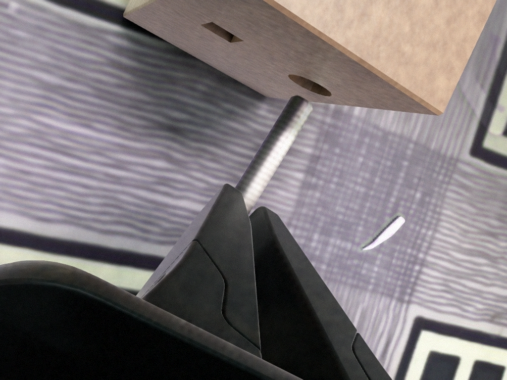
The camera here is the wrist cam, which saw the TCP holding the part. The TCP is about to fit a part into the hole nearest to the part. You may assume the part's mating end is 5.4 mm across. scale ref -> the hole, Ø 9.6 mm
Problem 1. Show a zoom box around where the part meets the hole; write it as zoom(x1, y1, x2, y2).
zoom(210, 30, 390, 210)
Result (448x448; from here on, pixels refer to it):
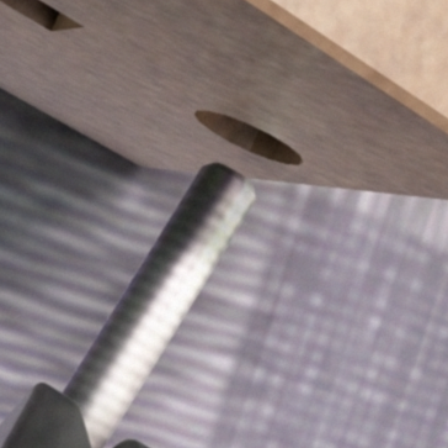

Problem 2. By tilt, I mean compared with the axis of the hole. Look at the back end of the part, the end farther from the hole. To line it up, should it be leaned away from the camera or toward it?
Away

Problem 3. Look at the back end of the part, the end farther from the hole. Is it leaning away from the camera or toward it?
Toward it

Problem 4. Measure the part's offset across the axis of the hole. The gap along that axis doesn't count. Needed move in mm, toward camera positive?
5 mm

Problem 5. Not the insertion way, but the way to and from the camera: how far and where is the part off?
5 mm too far from the camera

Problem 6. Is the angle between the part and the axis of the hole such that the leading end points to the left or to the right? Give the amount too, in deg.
Right, 7°

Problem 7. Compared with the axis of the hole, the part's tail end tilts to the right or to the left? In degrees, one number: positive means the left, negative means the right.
7

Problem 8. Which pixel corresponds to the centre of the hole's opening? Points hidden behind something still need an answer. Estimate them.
(248, 138)

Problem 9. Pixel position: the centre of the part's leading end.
(233, 175)

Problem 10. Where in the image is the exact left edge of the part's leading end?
(205, 159)

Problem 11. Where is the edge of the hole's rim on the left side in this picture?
(193, 112)

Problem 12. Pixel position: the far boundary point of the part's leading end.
(230, 182)

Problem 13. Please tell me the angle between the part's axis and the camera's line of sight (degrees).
77°

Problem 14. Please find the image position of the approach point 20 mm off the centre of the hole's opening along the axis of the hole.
(144, 361)

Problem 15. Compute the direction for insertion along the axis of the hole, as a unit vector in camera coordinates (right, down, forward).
[0.42, -0.91, -0.02]

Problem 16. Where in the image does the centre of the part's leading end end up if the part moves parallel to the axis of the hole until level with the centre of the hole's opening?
(245, 150)
